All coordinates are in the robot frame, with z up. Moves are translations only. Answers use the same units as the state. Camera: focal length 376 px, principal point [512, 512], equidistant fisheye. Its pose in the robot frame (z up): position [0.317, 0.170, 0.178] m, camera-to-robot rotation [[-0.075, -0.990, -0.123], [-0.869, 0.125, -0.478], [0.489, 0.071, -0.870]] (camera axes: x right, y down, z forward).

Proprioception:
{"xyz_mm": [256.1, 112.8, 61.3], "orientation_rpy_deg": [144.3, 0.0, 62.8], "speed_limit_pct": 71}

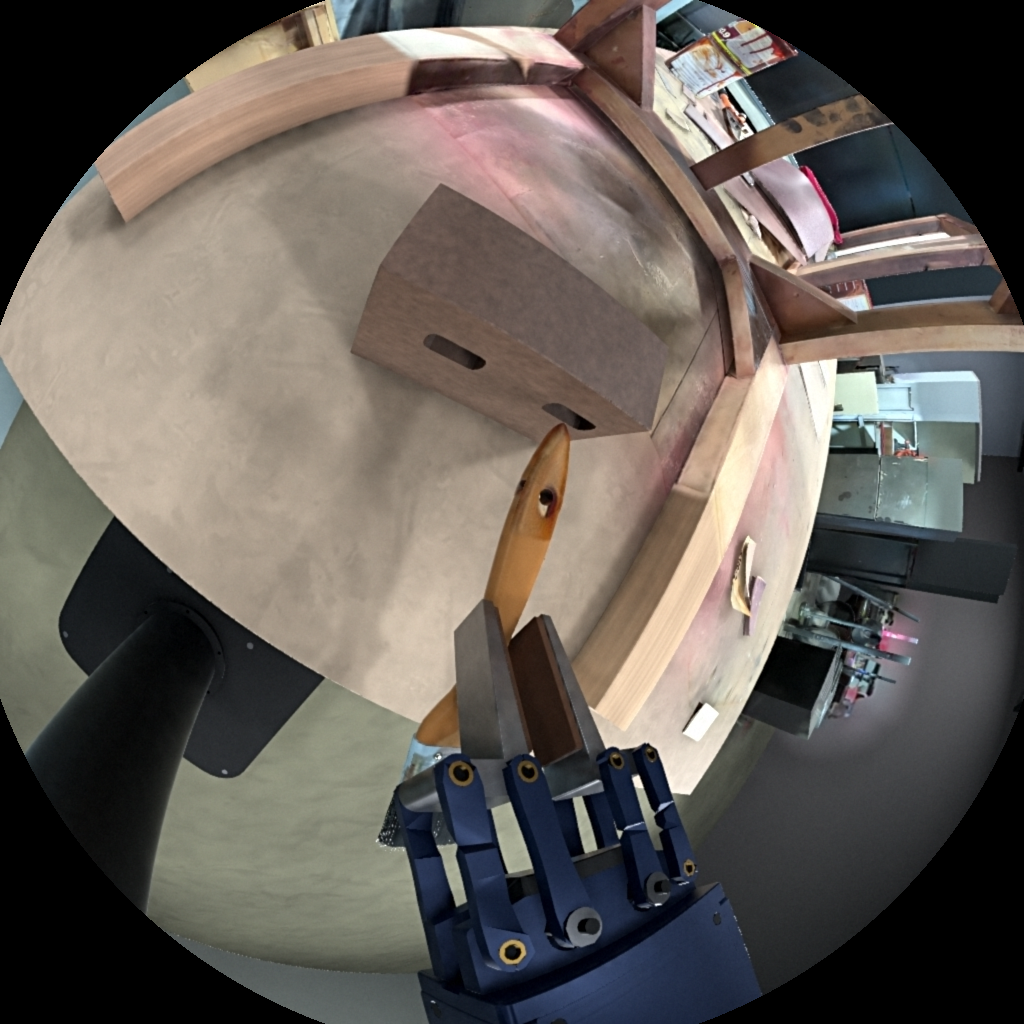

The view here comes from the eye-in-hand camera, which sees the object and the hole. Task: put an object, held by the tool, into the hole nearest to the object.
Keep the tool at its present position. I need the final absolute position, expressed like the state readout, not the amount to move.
[256.1, 112.8, 61.3]
